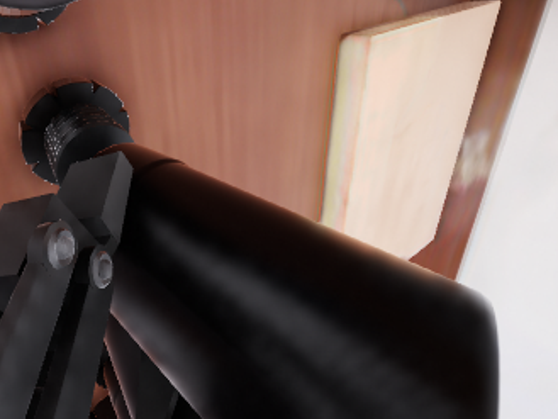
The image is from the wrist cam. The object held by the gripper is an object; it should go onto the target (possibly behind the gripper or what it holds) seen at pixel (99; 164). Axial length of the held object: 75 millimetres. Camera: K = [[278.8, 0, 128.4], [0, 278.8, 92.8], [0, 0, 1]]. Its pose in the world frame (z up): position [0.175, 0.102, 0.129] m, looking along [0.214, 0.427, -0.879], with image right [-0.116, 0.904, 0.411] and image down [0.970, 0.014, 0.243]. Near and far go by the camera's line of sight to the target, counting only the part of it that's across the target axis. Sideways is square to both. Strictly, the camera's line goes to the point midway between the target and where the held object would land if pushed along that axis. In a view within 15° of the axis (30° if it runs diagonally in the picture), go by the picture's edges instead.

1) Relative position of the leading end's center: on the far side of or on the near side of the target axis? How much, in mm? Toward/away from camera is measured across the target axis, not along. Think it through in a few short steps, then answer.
Leading end at (115, 205), target at (99, 164)
Gap along the axis ≈ 24.6 mm
Pushed straight on, it lands at (93, 169)
Its miss has a component of 1.0 px to the far side
Scale that way ≈ 2.04 px/mm
Offset = 1.0 / 2.04 = 0.5 mm
Answer: far side, 0.5 mm
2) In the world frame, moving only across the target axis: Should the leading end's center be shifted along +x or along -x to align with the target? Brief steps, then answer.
Move right ≈ 2.9 mm, along [-0.56, 0.83, 0.00]
Move to the far side ≈ -0.5 mm, along [0.83, 0.56, 0.00]
x: 2.9 × -0.56 + -0.5 × 0.83 = -2.0 mm
Answer: -x
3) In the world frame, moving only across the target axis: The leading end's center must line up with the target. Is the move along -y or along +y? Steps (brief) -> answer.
Move right ≈ 2.9 mm, along [-0.56, 0.83, 0.00]
Move to the far side ≈ -0.5 mm, along [0.83, 0.56, 0.00]
y: 2.9 × 0.83 + -0.5 × 0.56 = 2.1 mm
Answer: +y
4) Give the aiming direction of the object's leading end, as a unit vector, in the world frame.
[0.12, -0.25, -0.96]
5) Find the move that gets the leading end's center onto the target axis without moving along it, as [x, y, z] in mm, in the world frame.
[-2.0, 2.1, 0.0]
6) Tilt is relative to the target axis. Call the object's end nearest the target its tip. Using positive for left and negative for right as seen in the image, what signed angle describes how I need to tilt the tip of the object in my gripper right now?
-16°
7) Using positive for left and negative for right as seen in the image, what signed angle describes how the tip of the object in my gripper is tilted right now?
16°
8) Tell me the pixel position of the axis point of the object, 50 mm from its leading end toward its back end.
(269, 315)
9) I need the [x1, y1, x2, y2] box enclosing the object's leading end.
[55, 142, 161, 271]
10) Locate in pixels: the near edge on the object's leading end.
(86, 160)
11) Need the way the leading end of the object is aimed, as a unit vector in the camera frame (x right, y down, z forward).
[-0.64, -0.12, 0.76]
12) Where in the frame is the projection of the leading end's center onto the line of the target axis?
(122, 199)
